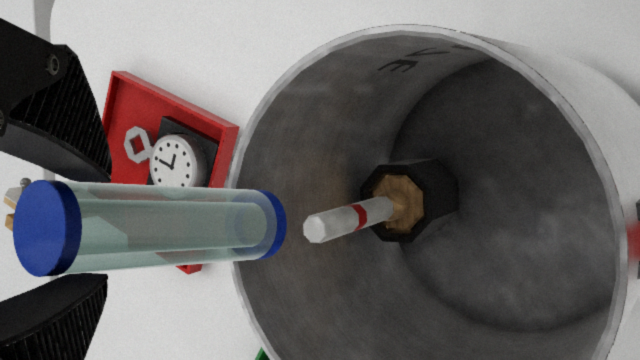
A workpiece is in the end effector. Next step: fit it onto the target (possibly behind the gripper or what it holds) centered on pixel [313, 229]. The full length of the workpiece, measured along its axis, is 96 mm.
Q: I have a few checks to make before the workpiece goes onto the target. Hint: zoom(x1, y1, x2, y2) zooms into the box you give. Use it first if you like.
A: zoom(150, 150, 330, 330)
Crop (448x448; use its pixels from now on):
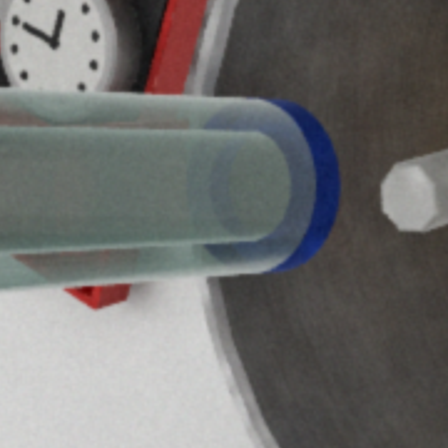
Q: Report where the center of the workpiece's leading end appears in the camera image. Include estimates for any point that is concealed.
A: (274, 185)
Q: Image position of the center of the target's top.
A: (407, 198)
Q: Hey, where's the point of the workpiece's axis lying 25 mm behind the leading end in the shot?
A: (163, 187)
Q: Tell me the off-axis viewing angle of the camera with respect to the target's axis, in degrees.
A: 34.3
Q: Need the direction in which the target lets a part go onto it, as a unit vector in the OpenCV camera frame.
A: [0.53, -0.11, 0.84]
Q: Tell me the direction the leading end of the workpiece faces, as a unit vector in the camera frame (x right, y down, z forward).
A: [0.60, 0.04, 0.80]
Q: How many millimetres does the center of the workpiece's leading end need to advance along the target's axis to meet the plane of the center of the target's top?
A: 29.2 mm
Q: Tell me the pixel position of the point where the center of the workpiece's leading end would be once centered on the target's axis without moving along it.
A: (309, 229)
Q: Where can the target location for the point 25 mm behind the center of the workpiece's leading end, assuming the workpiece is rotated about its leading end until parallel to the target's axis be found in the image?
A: (173, 212)
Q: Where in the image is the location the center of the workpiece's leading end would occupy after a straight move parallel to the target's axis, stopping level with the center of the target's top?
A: (374, 158)
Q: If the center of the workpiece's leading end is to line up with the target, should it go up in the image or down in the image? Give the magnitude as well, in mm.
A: 8.4 mm down
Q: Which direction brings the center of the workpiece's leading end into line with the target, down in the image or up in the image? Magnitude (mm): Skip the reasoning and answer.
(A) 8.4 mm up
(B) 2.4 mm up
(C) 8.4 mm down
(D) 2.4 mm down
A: C
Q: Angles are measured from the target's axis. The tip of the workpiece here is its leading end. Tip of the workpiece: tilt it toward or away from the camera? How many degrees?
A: Away, 2.0°
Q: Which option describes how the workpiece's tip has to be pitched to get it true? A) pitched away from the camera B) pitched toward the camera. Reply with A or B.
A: A
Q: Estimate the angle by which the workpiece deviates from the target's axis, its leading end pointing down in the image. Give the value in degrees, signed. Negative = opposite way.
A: 9.4
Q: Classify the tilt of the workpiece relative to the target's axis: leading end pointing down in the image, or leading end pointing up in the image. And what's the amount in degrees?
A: 9.4° down
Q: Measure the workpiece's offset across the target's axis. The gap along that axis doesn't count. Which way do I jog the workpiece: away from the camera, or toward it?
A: toward
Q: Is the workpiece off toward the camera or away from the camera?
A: away from the camera
